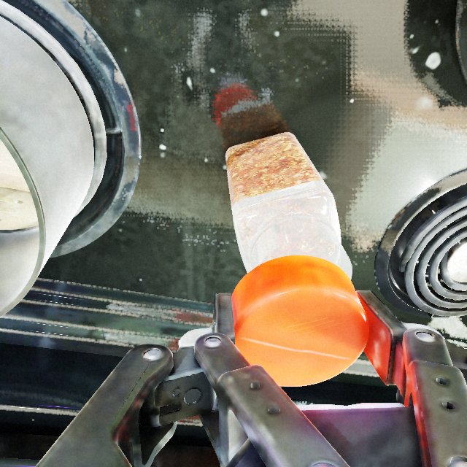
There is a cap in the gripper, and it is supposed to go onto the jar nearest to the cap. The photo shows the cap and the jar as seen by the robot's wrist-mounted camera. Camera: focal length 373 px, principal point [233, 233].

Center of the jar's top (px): [303, 280]
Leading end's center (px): [291, 305]
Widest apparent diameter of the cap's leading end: 126 px
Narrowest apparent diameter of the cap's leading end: 93 px
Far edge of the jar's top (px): [313, 314]
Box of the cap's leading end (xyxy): [229, 254, 354, 349]
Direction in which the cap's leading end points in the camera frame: [-0.04, -0.52, 0.85]
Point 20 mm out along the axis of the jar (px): [312, 307]
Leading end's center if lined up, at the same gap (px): [314, 313]
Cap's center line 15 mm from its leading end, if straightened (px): [298, 331]

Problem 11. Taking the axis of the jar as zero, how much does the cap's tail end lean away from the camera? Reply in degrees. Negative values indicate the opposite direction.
-1

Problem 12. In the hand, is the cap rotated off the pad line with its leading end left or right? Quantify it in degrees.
0 degrees

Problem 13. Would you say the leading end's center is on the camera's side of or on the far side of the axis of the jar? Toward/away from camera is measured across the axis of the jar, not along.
Camera's side

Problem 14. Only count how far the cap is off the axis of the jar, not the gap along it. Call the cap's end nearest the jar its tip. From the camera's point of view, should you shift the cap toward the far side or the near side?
The far side
